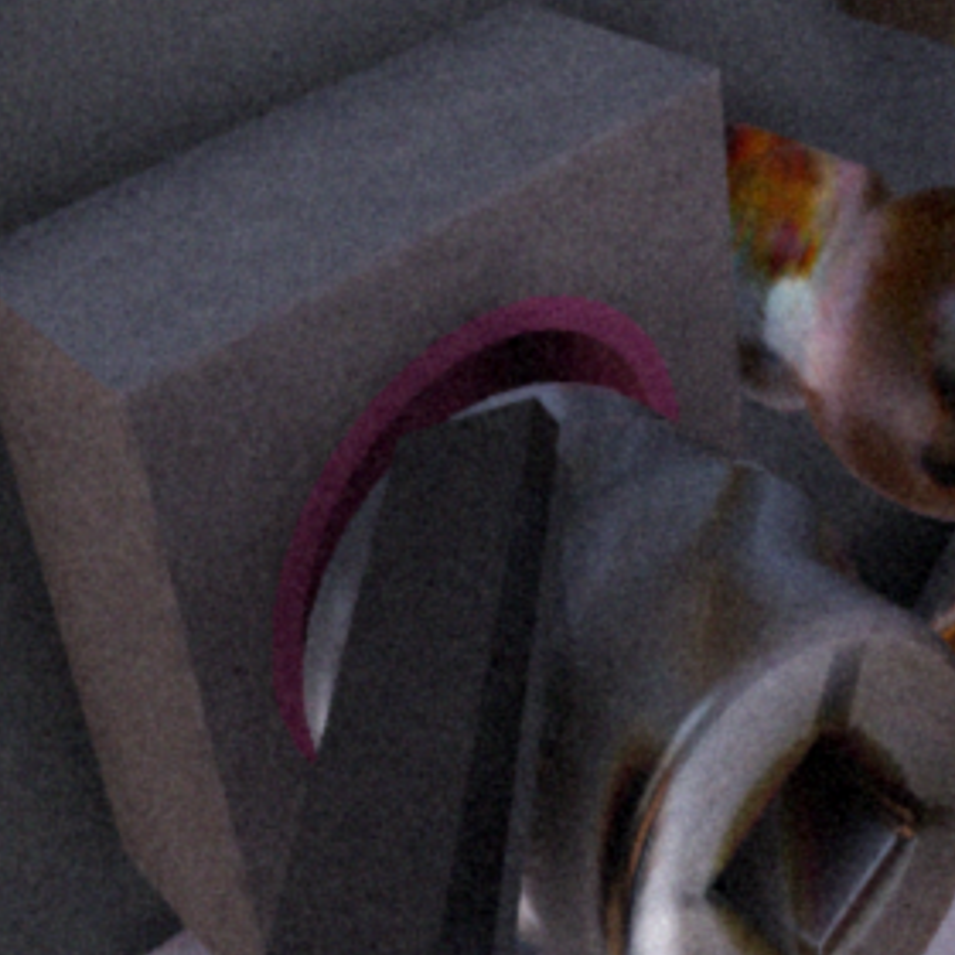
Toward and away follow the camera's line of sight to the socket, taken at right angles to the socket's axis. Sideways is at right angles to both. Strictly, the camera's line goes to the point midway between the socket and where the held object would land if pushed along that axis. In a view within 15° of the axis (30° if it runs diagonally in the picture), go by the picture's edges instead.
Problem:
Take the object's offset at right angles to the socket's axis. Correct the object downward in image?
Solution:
No

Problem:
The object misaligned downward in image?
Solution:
Yes

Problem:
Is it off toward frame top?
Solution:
No

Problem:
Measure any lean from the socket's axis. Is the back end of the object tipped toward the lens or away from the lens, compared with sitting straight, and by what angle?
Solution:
Toward the lens, 11°

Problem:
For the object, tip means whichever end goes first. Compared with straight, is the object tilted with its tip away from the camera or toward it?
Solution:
It's tilted with its tip away from the camera.

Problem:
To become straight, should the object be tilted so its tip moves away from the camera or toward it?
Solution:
It should be tilted so its tip moves toward the camera.

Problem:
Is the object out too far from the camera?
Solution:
No

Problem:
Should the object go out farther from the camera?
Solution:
Yes

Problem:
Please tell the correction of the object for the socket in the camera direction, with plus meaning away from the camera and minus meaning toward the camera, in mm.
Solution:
+5.1 mm
